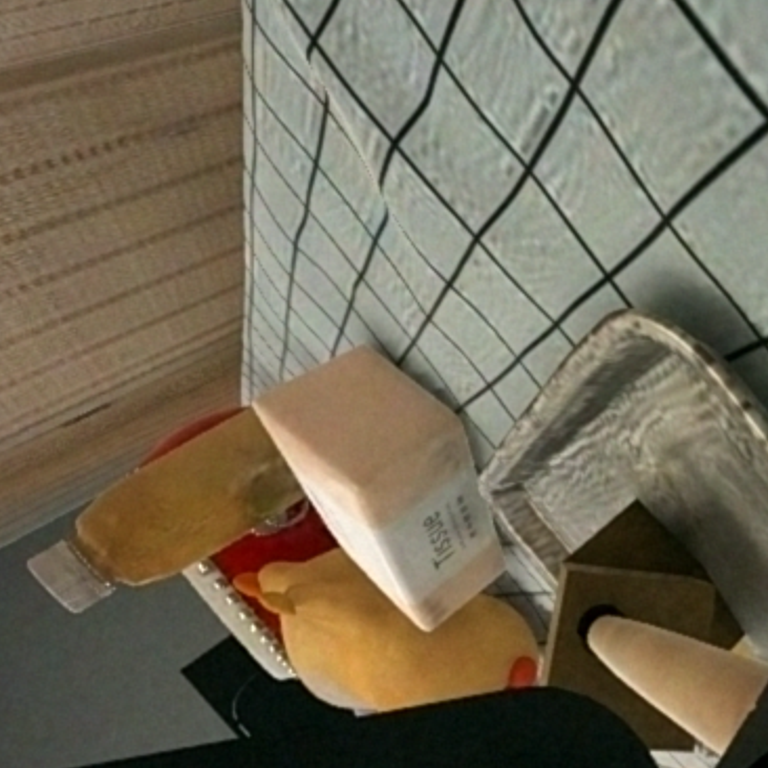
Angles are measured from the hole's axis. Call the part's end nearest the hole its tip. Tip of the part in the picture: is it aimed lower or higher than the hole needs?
lower
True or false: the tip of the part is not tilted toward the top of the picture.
True
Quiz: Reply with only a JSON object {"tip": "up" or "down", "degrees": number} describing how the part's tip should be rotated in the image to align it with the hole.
{"tip": "up", "degrees": 3}
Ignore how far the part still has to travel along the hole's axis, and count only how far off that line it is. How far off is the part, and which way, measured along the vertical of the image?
1 mm toward the bottom
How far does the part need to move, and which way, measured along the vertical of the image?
1 mm toward the top
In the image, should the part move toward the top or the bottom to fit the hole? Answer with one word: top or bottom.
top
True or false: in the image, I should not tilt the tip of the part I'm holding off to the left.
True
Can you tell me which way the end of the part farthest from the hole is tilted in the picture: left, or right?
Right
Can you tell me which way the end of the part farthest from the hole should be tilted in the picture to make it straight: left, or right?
Left
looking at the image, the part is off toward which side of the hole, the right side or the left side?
the right side
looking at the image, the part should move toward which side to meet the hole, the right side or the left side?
the left side
